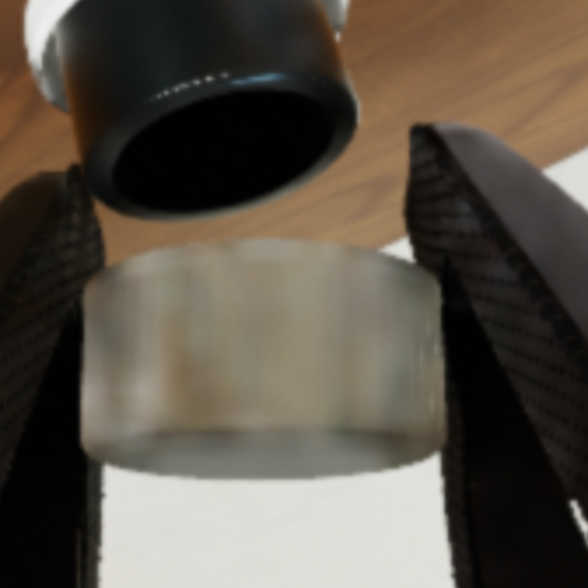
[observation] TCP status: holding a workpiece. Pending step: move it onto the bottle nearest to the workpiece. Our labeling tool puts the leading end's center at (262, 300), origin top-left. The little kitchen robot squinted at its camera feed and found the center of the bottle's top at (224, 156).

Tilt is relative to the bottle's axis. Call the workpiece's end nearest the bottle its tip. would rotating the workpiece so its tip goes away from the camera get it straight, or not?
yes

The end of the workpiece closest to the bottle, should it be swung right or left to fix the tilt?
It should be swung left.

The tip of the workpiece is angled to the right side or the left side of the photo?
It is angled to the right side.

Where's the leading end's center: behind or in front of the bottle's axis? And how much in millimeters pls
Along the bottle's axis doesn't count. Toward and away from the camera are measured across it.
Behind, 4.7 mm

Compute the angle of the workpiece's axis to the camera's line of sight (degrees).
73 degrees

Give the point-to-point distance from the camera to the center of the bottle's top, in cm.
8.9 cm

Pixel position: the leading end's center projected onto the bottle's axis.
(259, 280)

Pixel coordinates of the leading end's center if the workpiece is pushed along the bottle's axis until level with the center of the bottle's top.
(229, 181)

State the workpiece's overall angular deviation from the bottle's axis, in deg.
15 degrees
